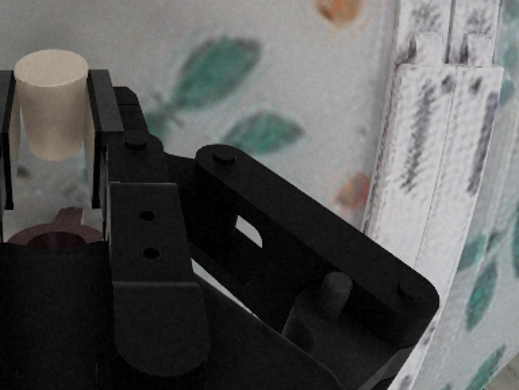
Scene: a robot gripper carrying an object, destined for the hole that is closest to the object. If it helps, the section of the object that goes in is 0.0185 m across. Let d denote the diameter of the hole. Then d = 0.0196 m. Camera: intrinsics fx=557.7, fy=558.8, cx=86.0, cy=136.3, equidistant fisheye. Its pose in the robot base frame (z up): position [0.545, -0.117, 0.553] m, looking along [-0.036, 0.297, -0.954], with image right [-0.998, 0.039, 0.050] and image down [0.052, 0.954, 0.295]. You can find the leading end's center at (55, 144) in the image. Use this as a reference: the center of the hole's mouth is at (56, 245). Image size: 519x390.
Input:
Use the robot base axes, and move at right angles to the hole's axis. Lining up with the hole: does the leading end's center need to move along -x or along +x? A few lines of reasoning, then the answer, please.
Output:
Move right ≈ -1.9 mm, along [-1.00, 0.00, -0.03]
Move farther from the camera ≈ 4.5 mm, along [0.03, 0.00, -1.00]
x: -1.9 × -1.0 + 4.5 × 0.03 = 2.0 mm
=> +x
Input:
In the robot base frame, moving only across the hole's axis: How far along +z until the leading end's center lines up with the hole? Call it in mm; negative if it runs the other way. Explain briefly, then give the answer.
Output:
Move right ≈ -1.9 mm, along [-1.00, 0.00, -0.03]
Move farther from the camera ≈ 4.5 mm, along [0.03, 0.00, -1.00]
z: -1.9 × -0.03 + 4.5 × -1.0 = -4.4 mm
=> -4.4
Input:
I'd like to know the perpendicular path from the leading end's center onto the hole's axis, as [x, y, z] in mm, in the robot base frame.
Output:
[2.0, 0.0, -4.5]
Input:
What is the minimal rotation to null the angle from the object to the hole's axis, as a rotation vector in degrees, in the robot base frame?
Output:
[20, 0, 0]
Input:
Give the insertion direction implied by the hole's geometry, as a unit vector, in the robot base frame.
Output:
[0.00, 1.00, 0.00]
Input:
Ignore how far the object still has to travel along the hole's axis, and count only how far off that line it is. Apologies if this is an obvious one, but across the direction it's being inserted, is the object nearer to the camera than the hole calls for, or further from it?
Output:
nearer
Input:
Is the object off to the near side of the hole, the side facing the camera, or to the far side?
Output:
near
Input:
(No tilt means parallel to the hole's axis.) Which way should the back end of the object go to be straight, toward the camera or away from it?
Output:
Away from the camera, by 20°.
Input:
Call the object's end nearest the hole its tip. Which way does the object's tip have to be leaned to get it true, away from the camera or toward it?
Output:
Toward
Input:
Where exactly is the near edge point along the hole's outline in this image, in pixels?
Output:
(56, 259)
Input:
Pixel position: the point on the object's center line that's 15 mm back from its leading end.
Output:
(53, 102)
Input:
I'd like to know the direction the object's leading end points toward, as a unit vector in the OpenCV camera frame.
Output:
[0.02, 0.79, 0.61]
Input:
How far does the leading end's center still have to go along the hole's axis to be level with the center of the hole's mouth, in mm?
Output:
35.9 mm
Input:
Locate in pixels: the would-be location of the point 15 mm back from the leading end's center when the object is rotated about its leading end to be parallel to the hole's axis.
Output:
(52, 95)
